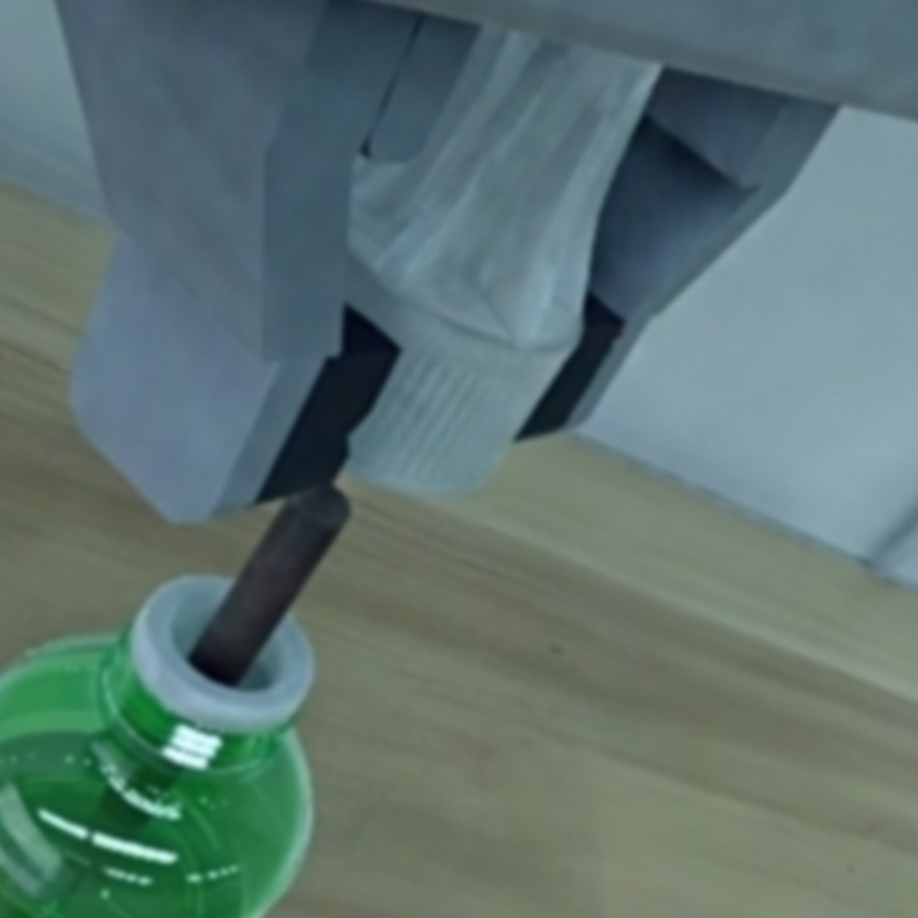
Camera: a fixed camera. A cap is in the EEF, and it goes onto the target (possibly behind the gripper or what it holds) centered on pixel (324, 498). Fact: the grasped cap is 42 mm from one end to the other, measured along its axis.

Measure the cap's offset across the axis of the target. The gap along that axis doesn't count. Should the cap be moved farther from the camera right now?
Yes

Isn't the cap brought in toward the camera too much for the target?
Yes

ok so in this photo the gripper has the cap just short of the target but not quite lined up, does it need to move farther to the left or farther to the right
farther to the right

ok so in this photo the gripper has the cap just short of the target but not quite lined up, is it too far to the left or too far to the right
too far to the left

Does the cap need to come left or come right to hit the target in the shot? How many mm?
Right, 2.2 mm
